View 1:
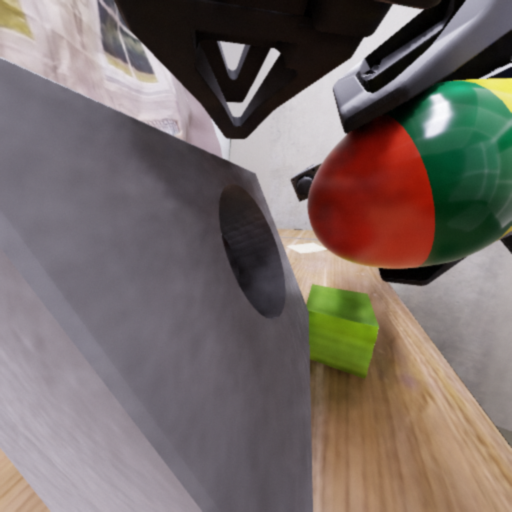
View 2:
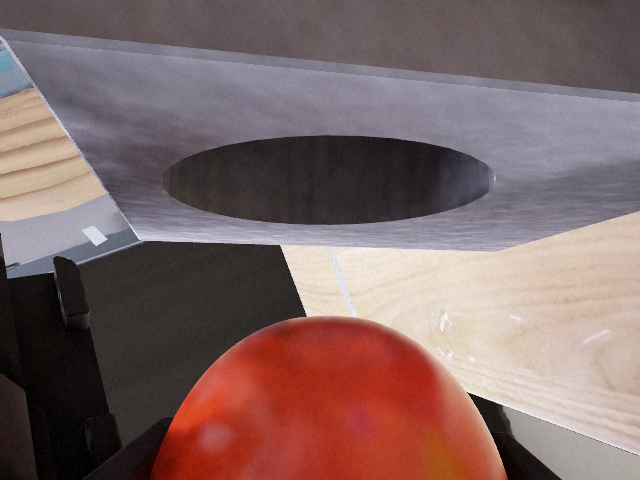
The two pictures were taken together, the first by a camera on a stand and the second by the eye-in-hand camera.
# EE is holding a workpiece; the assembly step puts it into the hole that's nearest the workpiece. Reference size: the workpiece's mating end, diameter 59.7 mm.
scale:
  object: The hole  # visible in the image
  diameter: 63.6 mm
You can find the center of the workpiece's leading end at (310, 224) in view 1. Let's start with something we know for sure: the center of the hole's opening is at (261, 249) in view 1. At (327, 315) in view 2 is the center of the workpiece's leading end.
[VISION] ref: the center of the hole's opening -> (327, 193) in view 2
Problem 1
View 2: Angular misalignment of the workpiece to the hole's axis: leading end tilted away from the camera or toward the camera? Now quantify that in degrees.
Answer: 0 degrees
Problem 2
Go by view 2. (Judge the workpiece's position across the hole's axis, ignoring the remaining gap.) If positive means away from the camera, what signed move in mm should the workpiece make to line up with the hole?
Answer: +8.8 mm
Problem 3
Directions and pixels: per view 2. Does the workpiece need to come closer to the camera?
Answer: No.
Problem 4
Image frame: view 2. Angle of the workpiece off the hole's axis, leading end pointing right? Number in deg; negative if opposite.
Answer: 0
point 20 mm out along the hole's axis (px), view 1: (302, 235)
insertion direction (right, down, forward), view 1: [-0.88, 0.29, 0.37]
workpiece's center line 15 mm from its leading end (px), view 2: (327, 404)
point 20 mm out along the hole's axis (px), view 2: (327, 294)
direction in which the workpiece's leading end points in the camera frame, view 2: [0.00, -0.98, 0.17]
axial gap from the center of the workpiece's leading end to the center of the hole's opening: 24.3 mm
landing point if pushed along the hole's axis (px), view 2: (327, 180)
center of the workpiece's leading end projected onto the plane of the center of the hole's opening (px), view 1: (263, 241)
